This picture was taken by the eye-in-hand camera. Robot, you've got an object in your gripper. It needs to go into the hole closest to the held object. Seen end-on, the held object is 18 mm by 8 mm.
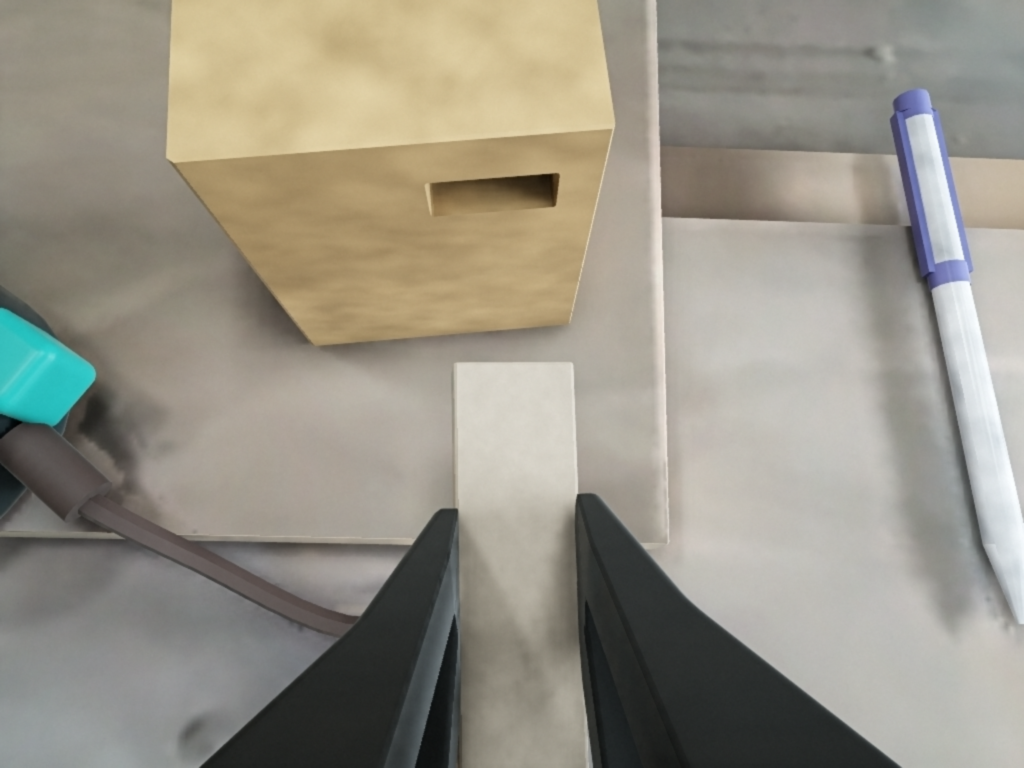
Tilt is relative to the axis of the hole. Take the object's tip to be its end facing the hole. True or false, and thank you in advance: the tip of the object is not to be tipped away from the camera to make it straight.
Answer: False

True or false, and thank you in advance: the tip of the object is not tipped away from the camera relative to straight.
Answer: True

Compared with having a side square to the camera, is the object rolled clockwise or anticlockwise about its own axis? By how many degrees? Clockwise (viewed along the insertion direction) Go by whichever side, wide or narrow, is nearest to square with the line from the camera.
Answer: Clockwise, 7.0°

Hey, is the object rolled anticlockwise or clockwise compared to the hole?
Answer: Clockwise

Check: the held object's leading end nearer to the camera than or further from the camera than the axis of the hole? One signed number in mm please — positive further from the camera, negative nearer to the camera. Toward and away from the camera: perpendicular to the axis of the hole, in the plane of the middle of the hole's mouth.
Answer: 7

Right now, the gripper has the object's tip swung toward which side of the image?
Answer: Right

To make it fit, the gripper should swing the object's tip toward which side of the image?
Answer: Left

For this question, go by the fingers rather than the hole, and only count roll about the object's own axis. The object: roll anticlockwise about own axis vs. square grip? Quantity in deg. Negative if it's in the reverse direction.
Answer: -6.9
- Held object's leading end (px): (510, 366)
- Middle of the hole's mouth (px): (493, 195)
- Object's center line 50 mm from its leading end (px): (519, 710)
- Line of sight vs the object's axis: 79.7°
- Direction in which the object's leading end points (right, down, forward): [-0.03, -0.99, 0.16]
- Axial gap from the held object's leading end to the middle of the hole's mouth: 25 mm
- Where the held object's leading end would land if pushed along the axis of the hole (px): (496, 217)
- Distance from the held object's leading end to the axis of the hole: 7 mm
